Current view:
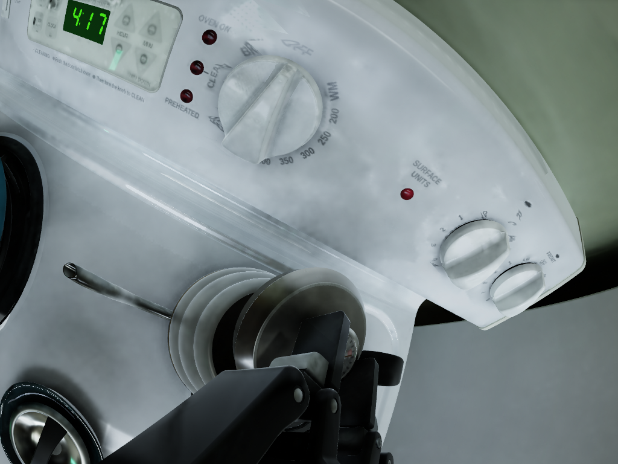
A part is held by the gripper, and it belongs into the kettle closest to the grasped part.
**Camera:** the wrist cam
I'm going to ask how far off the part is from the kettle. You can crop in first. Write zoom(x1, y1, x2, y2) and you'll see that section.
zoom(160, 170, 450, 460)
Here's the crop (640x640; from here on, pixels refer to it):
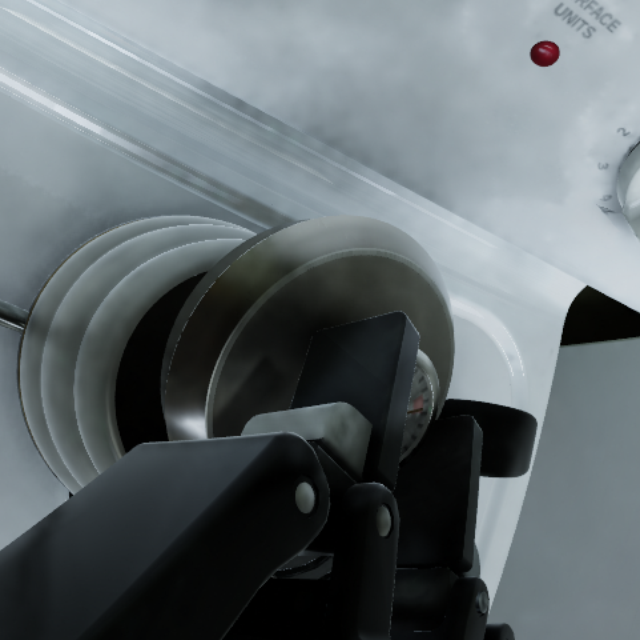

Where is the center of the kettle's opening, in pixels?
(253, 400)

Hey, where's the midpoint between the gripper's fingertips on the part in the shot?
(405, 383)

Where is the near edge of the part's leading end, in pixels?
(164, 350)

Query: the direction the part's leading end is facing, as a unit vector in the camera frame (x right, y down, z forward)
[-0.55, -0.05, 0.84]

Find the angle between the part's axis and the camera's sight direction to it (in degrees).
39°

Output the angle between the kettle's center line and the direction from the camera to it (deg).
20°

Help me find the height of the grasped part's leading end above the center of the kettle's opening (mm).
22.7 mm

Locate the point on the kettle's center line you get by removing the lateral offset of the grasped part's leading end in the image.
(283, 407)

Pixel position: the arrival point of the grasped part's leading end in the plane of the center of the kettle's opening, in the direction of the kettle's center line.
(274, 365)

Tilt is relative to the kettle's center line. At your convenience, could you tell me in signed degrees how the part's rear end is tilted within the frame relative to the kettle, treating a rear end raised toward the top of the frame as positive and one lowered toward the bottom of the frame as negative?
-18°

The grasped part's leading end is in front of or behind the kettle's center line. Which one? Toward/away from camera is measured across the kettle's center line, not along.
Behind

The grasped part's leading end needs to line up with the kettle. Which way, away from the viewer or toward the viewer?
Toward

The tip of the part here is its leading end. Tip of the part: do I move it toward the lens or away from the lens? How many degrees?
Away from the lens, 12°

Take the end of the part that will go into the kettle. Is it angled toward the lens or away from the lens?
Toward the lens
